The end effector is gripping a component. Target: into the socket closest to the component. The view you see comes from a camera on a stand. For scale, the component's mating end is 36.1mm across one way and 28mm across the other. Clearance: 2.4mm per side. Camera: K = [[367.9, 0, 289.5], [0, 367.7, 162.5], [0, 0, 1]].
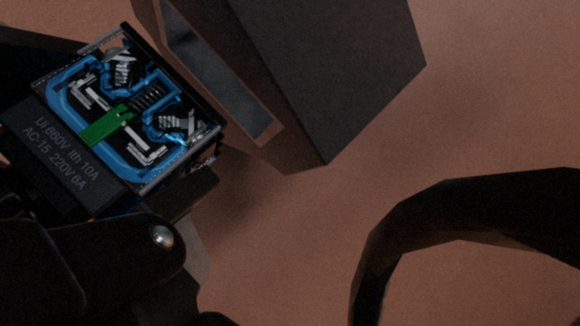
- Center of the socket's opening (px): (214, 79)
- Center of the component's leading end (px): (178, 96)
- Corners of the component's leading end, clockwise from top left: (125, 20), (228, 122), (220, 156), (140, 77)
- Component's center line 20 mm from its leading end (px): (119, 141)
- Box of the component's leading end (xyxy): [125, 20, 228, 156]
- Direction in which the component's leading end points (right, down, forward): [0.66, -0.65, 0.38]
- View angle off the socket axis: 76°
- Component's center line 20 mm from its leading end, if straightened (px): (121, 143)
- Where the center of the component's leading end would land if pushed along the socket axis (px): (207, 73)
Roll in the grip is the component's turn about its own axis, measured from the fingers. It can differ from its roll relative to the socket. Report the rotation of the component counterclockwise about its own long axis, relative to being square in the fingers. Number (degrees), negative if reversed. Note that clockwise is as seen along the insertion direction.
7
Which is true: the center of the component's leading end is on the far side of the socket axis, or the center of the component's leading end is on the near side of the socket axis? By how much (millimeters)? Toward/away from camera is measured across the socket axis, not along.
1.8 mm to the far side
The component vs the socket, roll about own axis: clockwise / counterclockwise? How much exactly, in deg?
8° counterclockwise
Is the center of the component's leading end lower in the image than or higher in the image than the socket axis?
Higher
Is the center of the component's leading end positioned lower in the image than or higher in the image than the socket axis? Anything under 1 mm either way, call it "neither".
Higher
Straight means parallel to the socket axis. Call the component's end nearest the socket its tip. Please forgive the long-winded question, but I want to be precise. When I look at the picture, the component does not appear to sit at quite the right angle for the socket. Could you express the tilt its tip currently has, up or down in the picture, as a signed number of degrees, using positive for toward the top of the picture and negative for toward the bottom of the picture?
-2°
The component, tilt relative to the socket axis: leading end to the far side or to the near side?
Far side
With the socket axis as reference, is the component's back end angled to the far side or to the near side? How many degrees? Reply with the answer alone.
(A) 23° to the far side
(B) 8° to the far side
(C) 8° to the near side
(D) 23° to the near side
C
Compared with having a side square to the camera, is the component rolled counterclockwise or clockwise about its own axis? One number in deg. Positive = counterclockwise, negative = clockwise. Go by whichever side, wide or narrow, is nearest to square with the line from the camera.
21
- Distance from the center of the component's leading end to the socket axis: 3.1 mm
